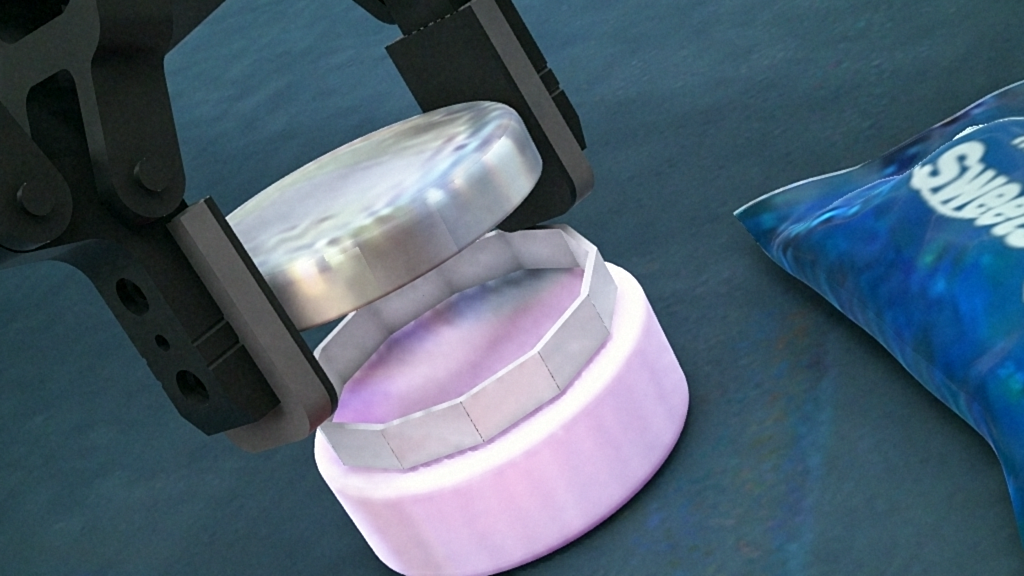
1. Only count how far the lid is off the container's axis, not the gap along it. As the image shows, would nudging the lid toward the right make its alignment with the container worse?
No

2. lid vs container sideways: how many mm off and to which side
4.2 mm, left

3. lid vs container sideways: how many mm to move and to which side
4.2 mm, right

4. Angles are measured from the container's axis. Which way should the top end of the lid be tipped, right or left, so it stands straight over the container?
It should be tipped left.

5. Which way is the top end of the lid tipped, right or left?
It's tipped right.

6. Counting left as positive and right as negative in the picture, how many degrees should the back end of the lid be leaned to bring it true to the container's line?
2.5°

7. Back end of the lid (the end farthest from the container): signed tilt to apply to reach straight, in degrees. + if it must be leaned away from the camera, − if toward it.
-8.2°

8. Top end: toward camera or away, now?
away

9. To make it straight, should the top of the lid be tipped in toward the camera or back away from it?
It should be tipped 8.2 degrees in toward the camera.
